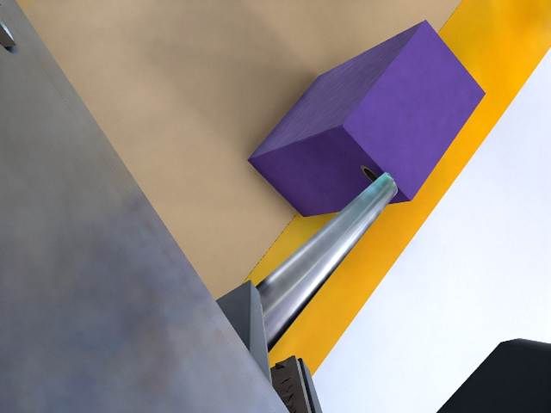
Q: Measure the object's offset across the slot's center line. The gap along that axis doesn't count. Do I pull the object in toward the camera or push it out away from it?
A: Push it out away from the camera, 8 mm.

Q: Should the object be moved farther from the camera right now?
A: Yes

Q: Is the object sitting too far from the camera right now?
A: No

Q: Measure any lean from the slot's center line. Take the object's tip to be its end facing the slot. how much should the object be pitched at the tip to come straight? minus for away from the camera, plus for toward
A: +19°

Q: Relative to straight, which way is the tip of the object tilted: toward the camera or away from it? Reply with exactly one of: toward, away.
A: away

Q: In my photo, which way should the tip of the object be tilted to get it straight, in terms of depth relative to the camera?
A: Toward the camera

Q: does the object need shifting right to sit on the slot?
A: no

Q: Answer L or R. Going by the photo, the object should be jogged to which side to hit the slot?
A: L
